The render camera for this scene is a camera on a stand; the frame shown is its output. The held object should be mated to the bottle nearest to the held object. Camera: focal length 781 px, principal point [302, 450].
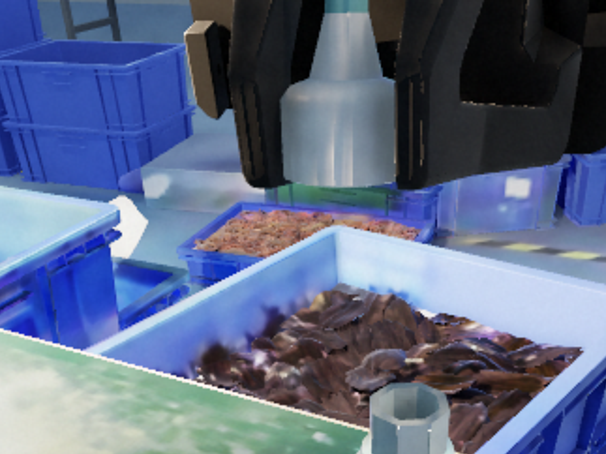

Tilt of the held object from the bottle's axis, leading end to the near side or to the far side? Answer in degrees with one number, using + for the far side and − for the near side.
-8

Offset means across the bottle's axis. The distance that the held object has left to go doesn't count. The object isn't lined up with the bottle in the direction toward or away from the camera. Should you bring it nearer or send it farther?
Nearer

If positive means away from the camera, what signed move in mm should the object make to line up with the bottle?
-1.9 mm

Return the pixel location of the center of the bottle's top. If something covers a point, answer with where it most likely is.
[409, 403]

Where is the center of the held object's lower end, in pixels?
[345, 176]

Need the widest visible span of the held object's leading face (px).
127 px

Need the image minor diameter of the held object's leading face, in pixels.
23 px

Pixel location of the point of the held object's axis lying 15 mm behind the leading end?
[346, 46]

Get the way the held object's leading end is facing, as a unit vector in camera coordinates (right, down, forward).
[0.02, 0.87, 0.49]

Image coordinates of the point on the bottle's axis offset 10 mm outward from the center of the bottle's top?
[411, 345]

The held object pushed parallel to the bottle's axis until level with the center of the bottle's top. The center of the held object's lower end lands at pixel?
[348, 395]

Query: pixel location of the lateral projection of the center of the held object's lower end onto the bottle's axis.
[418, 180]
